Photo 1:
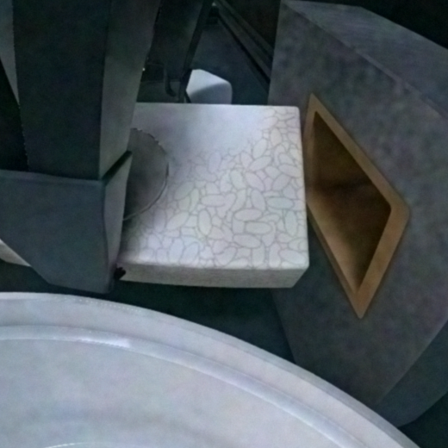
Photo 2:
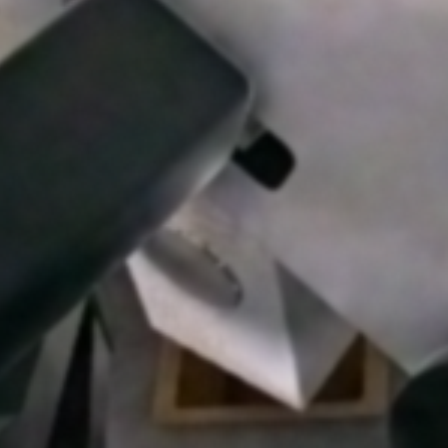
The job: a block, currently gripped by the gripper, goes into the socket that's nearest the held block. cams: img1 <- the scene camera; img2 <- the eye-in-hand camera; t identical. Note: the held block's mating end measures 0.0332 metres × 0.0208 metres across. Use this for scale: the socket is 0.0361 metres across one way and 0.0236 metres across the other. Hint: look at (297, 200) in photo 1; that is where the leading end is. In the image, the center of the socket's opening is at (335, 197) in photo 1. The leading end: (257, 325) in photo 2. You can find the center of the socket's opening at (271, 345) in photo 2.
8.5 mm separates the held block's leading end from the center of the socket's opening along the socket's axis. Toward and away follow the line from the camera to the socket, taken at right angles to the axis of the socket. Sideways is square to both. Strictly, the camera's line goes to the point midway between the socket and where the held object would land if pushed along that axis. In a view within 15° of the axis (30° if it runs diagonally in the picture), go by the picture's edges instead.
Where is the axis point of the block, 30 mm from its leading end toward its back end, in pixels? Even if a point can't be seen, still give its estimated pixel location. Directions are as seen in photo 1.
(151, 195)
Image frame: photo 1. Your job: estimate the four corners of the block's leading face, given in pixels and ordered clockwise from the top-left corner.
(299, 104), (310, 268), (294, 288), (288, 154)
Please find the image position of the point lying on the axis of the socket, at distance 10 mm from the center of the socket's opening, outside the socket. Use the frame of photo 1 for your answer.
(290, 201)
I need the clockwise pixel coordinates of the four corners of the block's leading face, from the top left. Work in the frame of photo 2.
(216, 244), (367, 322), (303, 414), (149, 327)
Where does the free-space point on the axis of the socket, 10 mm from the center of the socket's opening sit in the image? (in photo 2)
(253, 321)
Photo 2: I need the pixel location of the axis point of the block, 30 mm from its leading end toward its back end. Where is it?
(234, 227)
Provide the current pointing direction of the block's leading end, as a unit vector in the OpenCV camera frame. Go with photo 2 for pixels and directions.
[0.12, 0.62, 0.78]
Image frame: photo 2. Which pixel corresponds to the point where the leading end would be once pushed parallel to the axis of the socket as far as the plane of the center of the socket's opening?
(272, 345)
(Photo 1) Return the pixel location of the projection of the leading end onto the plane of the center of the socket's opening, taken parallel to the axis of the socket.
(334, 196)
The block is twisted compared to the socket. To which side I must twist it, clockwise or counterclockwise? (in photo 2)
Counterclockwise
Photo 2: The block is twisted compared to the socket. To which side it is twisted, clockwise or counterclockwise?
Clockwise
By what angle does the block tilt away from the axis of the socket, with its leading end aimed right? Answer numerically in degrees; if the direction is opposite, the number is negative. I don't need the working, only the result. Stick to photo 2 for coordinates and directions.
-12
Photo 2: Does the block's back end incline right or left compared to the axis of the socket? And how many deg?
Right, 12°
